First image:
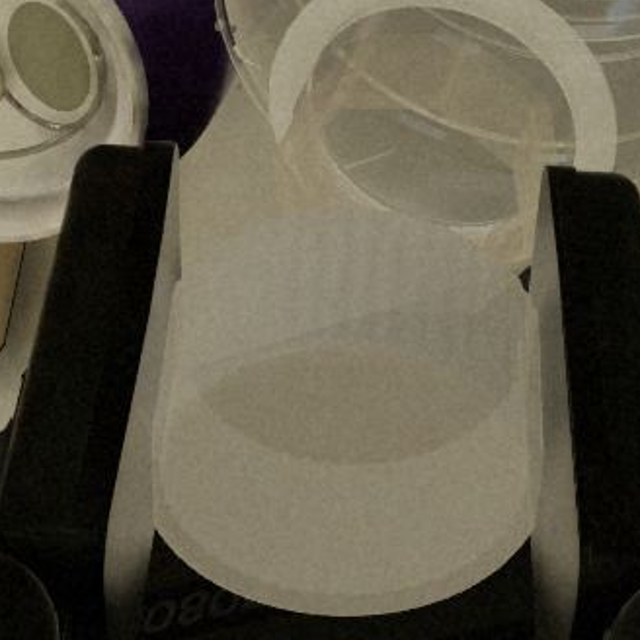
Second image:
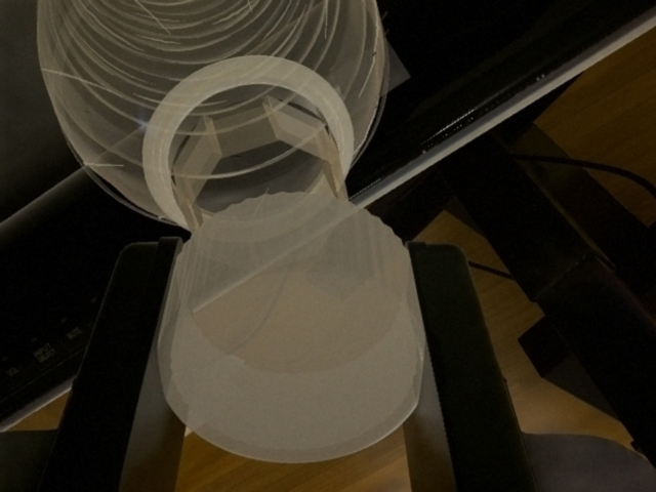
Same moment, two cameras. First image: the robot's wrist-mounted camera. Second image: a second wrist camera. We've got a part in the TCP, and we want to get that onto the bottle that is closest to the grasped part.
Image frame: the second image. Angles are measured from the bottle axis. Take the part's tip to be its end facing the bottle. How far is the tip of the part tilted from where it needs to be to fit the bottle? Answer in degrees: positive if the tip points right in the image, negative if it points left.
+12°

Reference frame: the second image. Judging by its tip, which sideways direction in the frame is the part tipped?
Right

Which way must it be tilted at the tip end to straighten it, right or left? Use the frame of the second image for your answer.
left

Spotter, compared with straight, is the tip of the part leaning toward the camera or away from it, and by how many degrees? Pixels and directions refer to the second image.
Away from the camera, 8°

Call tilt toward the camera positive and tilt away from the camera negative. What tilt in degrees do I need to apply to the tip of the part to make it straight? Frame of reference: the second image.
+8°
